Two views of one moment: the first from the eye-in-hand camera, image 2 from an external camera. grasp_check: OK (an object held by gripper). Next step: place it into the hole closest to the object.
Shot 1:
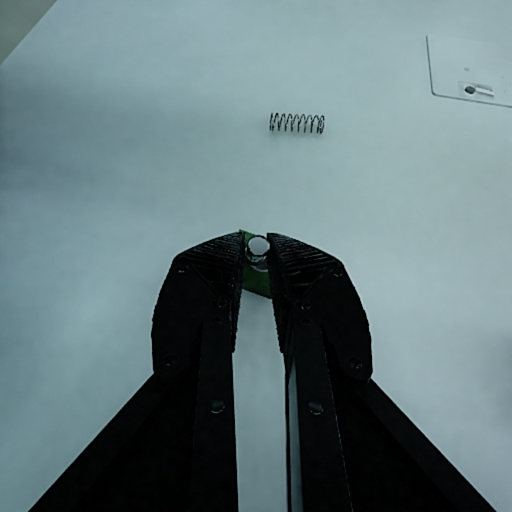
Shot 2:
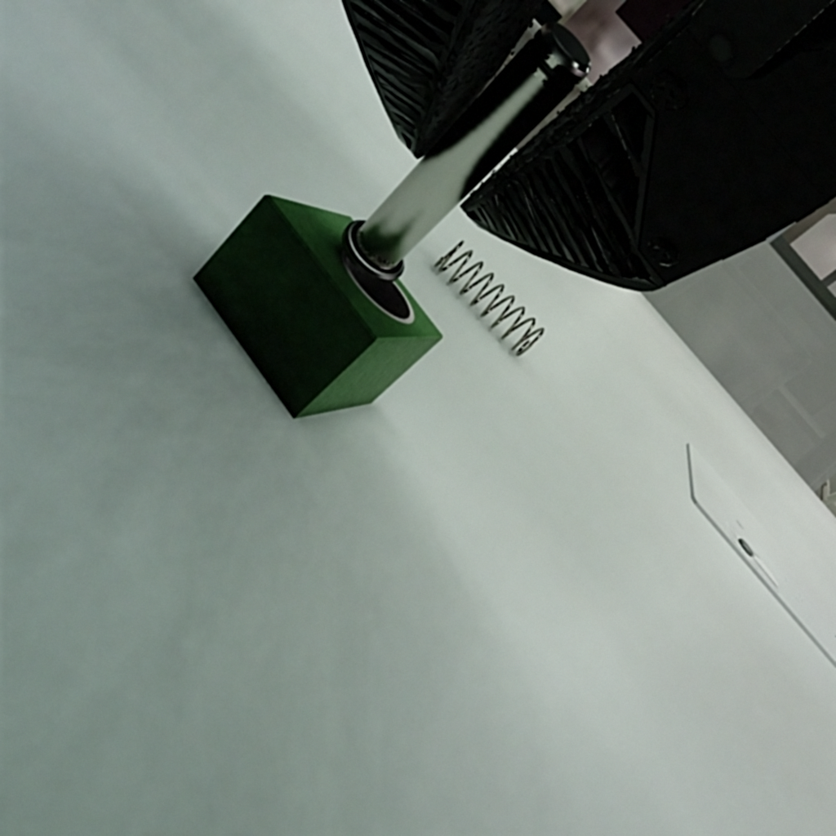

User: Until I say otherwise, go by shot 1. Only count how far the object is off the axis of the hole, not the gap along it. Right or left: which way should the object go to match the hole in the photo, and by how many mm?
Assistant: Right, 5.9 mm
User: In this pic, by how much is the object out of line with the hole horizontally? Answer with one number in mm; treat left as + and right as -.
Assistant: +5.9 mm
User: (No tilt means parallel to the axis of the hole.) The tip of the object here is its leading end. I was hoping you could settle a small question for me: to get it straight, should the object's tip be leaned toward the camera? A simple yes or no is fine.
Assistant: Yes
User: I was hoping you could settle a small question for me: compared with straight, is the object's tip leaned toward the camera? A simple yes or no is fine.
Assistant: No
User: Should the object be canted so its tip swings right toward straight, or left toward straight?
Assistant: Right
